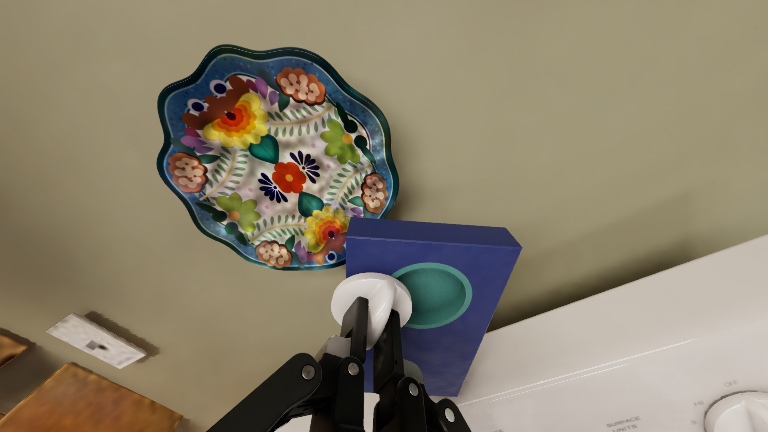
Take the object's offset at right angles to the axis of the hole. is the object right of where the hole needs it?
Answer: no
